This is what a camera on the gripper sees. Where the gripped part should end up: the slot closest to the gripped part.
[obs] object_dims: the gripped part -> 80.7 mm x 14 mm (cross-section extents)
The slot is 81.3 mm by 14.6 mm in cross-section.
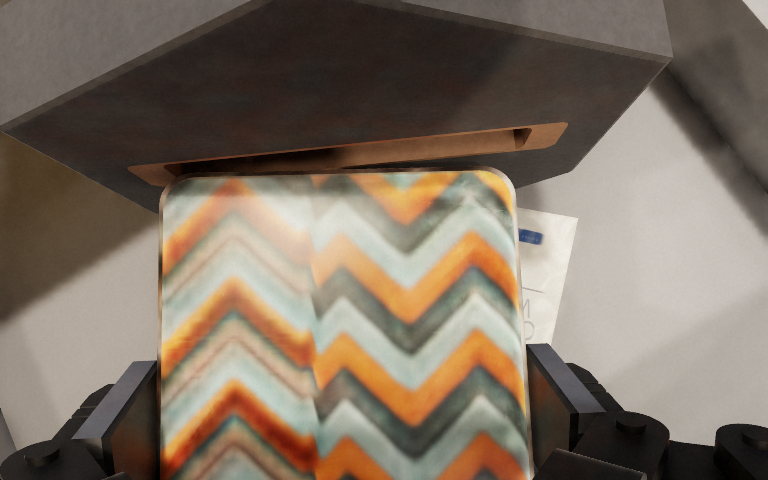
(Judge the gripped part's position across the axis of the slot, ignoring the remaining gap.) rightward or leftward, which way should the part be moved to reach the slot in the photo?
rightward
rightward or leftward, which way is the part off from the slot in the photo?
leftward
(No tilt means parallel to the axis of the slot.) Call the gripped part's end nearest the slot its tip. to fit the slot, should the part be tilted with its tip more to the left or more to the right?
left
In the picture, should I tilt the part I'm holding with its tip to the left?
Yes
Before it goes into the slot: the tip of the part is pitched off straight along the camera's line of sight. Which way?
Toward the lens
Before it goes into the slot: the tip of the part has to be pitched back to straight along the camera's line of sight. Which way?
Away from the lens
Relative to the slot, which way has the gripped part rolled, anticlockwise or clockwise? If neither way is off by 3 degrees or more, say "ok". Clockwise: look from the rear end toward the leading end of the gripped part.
clockwise
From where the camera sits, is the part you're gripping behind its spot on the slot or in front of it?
Behind
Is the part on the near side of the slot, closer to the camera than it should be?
No
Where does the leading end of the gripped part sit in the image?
[339, 174]
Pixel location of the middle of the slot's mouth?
[348, 156]
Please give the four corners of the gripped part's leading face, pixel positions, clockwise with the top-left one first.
[170, 171], [503, 163], [490, 177], [186, 185]
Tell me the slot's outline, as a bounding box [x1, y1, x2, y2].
[160, 127, 533, 182]
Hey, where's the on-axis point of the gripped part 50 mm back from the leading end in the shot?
[345, 391]
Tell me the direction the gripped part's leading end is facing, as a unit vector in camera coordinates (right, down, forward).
[-0.04, -0.99, 0.14]
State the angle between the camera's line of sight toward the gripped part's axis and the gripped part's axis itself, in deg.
76 degrees
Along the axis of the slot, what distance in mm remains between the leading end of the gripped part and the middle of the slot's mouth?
2.4 mm
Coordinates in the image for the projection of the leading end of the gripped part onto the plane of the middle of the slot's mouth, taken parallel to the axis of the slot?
[339, 165]
